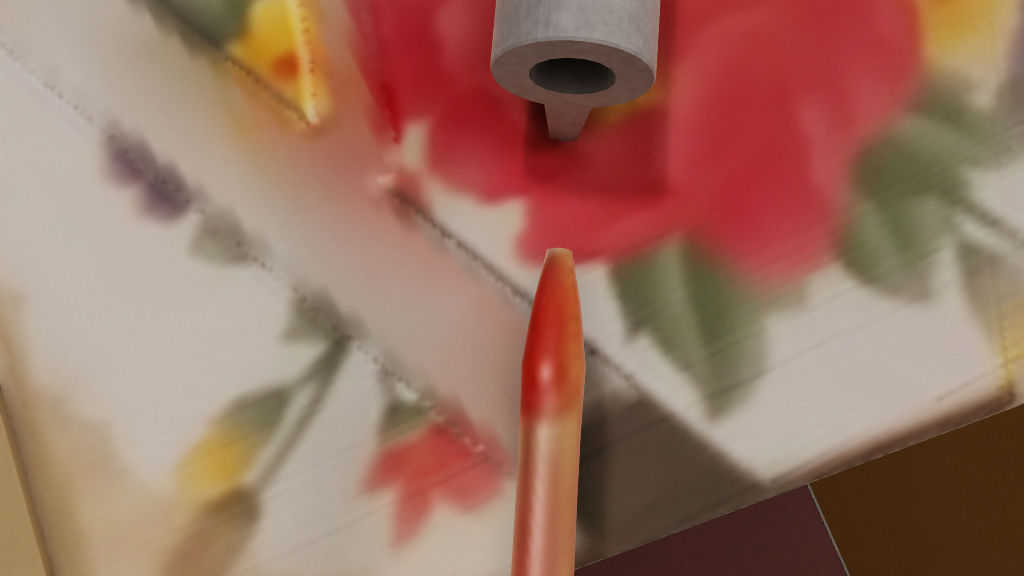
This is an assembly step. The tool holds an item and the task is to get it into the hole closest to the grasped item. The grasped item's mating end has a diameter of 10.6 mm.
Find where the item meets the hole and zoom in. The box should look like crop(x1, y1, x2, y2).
crop(290, 10, 820, 540)
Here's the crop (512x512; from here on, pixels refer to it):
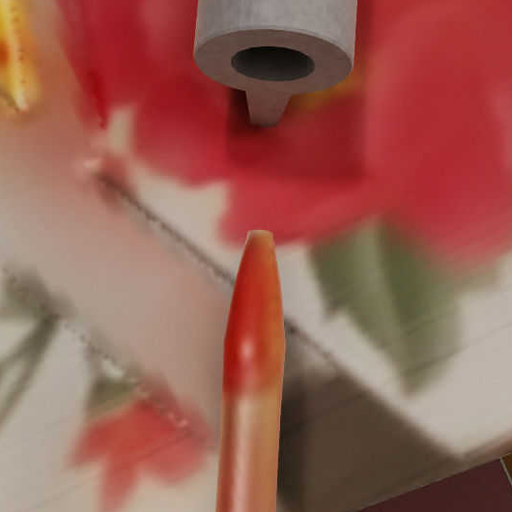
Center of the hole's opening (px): (272, 64)

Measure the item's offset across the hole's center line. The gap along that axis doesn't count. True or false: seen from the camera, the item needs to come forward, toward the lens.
False

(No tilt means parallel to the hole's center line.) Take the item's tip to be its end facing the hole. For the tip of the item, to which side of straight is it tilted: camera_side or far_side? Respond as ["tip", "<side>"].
["tip", "far_side"]
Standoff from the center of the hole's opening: 33 mm
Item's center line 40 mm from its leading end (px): (248, 465)

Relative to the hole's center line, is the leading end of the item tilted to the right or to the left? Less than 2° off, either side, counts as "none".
none
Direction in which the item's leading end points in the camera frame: [0.06, -0.97, 0.23]
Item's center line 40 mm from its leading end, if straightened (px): (242, 465)
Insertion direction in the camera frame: [0.08, -0.98, 0.19]
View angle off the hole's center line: 66.3°
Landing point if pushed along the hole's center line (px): (273, 58)
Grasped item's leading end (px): (260, 233)
